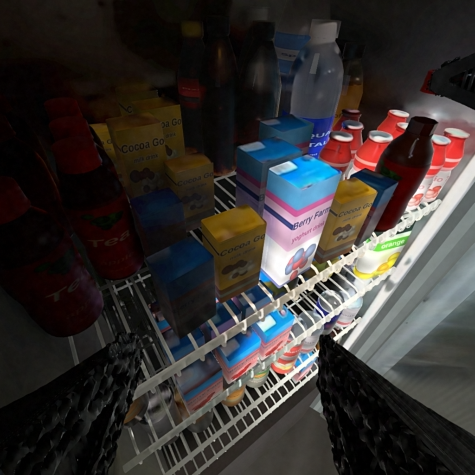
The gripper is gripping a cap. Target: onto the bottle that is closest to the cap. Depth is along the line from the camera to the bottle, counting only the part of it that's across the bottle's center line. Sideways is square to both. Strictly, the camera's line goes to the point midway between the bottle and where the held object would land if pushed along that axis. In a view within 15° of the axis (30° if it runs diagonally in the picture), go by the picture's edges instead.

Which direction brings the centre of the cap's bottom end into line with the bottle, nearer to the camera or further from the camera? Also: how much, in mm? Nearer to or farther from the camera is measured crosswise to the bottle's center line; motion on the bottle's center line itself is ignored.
Can't tell exactly from this view: somewhere between 0.0 mm and 14.0 mm further. A closer look or another angle would help.
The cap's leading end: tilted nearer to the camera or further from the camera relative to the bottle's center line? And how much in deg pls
Nearer, 1°
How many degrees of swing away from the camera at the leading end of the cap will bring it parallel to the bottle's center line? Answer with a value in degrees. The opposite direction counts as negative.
1
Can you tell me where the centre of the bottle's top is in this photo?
[424, 120]
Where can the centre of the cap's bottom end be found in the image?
[438, 91]
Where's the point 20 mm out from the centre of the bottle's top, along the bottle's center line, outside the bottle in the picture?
[435, 98]
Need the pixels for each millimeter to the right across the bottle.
1.1
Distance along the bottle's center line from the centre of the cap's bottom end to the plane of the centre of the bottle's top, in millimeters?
26.1 mm
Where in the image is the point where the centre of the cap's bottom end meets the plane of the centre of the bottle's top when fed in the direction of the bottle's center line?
[423, 120]
